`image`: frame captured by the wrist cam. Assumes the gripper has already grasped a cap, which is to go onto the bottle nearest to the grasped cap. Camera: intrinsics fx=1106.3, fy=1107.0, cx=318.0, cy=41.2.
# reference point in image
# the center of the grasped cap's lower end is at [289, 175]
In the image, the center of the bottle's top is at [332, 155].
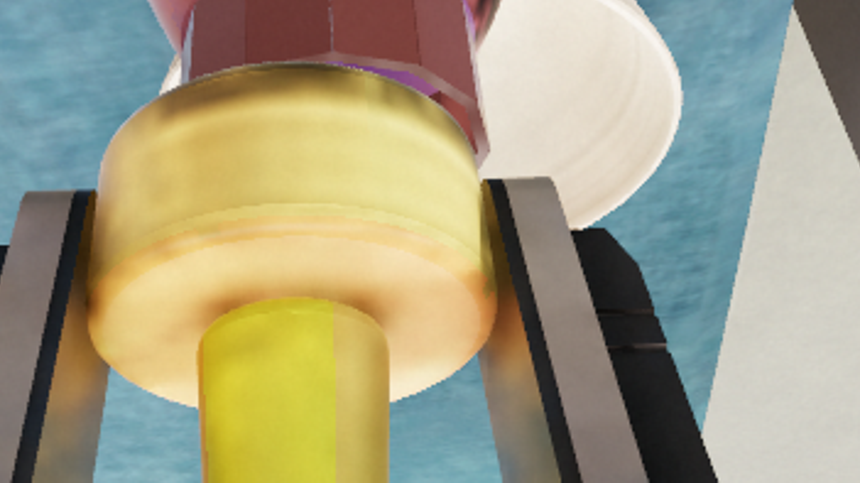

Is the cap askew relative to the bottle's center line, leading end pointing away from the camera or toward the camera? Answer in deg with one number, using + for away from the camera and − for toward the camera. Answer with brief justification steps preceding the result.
Leading end at [289, 175]
30 mm back along its center line: [295, 444]
If it were straight, that would be at [293, 446]
The difference has a component of 2.1 px toward the camera
At about 4.13 px/mm, that's 2.1 / 4.13 = 0.5 mm
Its back end leans asin(0.5 / 30) = 1° that way, so its leading end points away from the camera
=> +1

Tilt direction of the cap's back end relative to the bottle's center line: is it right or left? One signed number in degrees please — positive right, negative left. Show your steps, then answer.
Leading end at [289, 175]
30 mm back along its center line: [295, 444]
If it were straight, that would be at [293, 446]
The difference has a component of 2.1 px right
At about 10.85 px/mm, that's 2.1 / 10.85 = 0.2 mm
Its back end leans asin(0.2 / 30) = 0° that way
=> 0

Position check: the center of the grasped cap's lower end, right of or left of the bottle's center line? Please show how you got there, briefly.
Leading end at [289, 175], bottle at [332, 155]
Gap along the axis ≈ 2.6 mm
Pushed straight on, it lands at [289, 156]
Its miss has a component of 43.7 px left
Scale that way ≈ 8.96 px/mm
Offset = 43.7 / 8.96 = 4.9 mm
=> Left
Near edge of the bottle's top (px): [332, 53]
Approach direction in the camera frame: [-0.03, -0.75, 0.66]
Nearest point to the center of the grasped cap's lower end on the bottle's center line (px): [333, 174]
